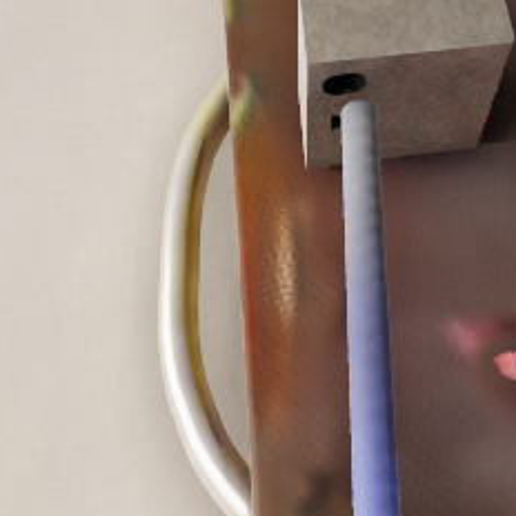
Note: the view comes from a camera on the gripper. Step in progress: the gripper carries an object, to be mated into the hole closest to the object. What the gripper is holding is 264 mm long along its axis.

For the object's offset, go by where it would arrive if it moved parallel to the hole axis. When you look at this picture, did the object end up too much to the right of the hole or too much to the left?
right
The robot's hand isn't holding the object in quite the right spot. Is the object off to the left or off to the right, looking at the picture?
It's off to the right.
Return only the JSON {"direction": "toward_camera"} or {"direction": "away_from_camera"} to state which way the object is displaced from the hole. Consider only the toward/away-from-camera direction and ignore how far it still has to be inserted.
{"direction": "toward_camera"}
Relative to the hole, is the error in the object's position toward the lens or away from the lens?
Toward the lens
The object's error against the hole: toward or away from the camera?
Toward
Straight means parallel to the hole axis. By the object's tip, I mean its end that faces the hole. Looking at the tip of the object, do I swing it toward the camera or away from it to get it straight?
Toward
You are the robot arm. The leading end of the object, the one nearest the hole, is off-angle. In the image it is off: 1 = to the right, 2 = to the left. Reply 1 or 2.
1
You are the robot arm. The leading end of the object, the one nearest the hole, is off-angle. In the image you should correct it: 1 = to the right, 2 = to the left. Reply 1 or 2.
2
